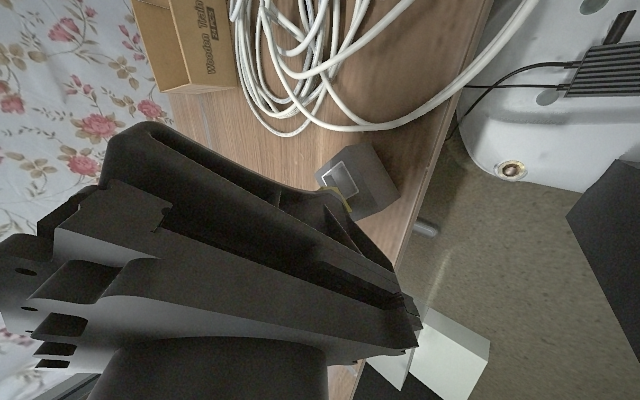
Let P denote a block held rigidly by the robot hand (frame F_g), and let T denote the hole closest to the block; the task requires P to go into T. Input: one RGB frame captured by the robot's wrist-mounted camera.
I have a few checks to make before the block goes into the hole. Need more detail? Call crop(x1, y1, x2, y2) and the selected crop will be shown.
crop(270, 100, 420, 250)
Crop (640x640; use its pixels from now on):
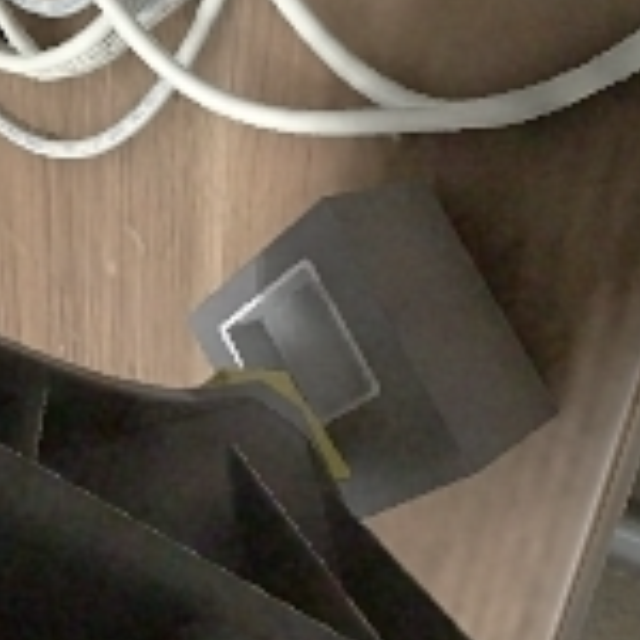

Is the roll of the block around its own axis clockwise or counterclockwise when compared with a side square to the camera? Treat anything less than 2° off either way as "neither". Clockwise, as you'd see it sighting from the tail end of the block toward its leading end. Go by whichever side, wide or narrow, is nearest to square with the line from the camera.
Counterclockwise

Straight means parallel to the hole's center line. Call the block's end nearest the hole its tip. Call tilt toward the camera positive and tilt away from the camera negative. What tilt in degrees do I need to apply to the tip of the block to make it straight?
+18°

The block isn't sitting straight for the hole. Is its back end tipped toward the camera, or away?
Toward

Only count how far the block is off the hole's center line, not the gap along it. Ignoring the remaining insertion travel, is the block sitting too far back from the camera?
Yes.

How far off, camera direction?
9.5 mm too far from the camera.

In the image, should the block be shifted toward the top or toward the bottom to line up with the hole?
Toward the top

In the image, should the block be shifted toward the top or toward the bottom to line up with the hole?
Toward the top

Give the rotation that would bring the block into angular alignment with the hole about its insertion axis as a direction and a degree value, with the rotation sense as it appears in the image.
clockwise 9 deg

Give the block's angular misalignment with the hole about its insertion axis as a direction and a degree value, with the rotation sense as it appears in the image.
anticlockwise 9 deg

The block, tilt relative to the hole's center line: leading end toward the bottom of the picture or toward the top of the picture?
Down

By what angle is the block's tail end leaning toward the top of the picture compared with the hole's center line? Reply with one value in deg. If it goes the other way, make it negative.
11

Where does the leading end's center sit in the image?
(273, 456)

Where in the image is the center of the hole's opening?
(294, 357)

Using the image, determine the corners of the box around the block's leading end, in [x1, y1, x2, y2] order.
[201, 369, 354, 540]

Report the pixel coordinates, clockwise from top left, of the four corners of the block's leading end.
(201, 439), (286, 369), (354, 475), (260, 540)

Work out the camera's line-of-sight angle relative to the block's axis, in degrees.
28

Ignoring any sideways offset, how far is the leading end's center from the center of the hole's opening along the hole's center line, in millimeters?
7.6 mm

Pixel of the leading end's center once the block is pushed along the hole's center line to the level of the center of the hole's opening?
(296, 444)

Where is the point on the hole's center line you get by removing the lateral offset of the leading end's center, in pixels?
(270, 366)
